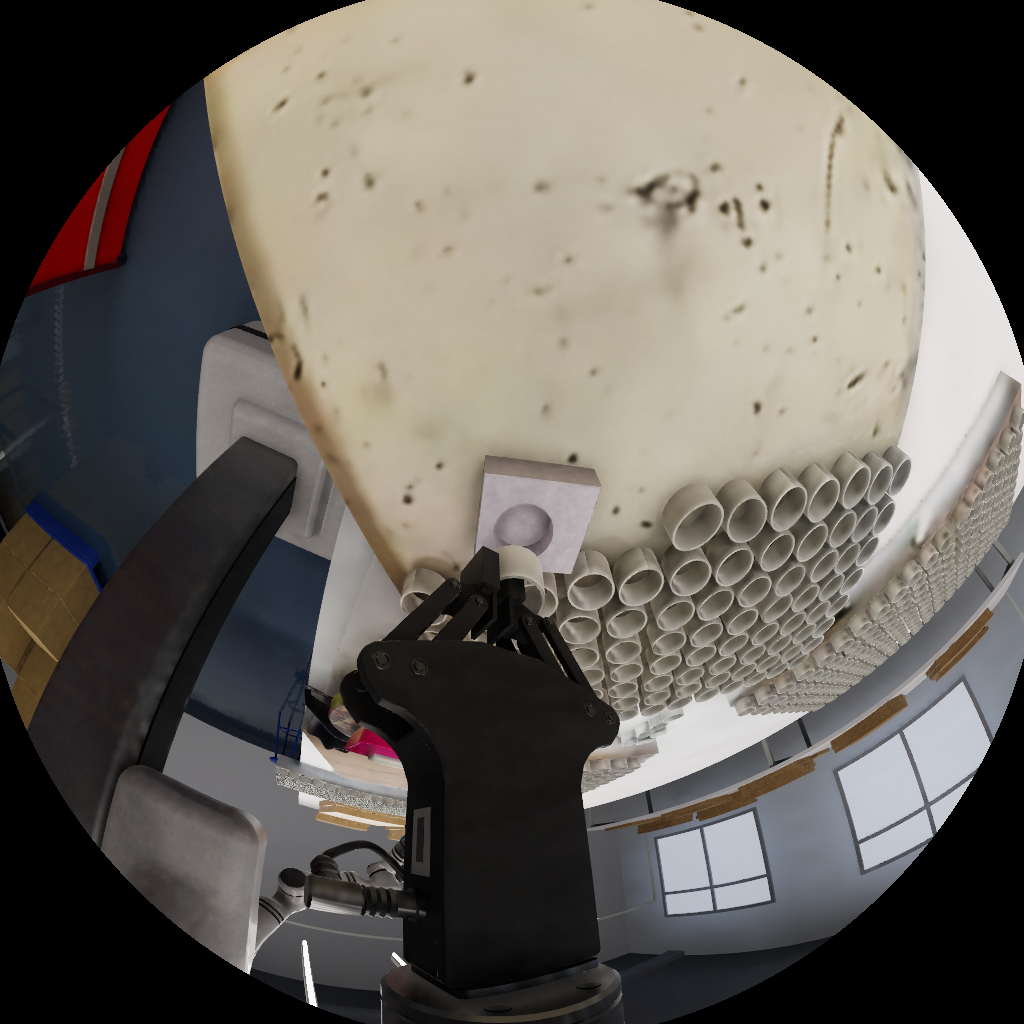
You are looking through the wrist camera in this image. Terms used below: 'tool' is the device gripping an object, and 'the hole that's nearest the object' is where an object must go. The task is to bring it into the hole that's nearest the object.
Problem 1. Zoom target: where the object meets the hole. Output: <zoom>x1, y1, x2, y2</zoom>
<zoom>440, 470, 600, 630</zoom>
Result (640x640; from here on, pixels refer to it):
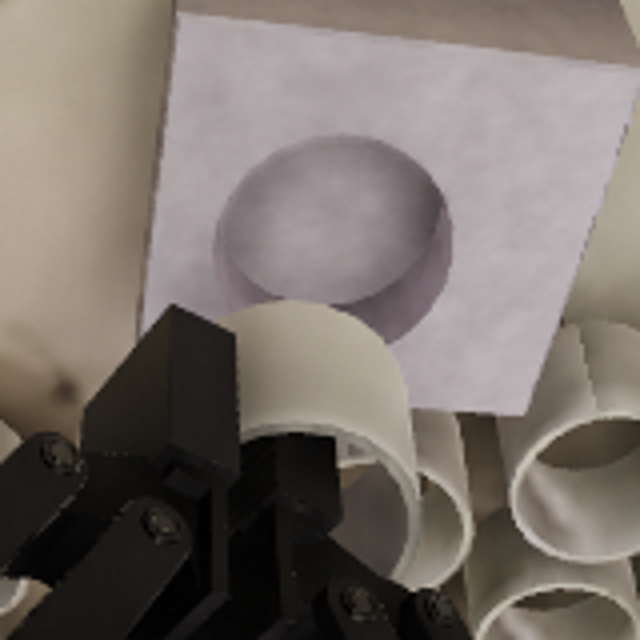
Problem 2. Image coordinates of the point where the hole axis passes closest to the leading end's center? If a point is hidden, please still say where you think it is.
(342, 376)
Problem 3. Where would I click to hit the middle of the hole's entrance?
(333, 255)
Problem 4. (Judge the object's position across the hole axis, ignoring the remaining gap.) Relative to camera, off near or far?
Far
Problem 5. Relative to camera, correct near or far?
Near
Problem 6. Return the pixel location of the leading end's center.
(283, 414)
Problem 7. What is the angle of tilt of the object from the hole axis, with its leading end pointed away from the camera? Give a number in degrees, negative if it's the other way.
1
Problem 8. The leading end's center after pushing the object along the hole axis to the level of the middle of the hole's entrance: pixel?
(279, 293)
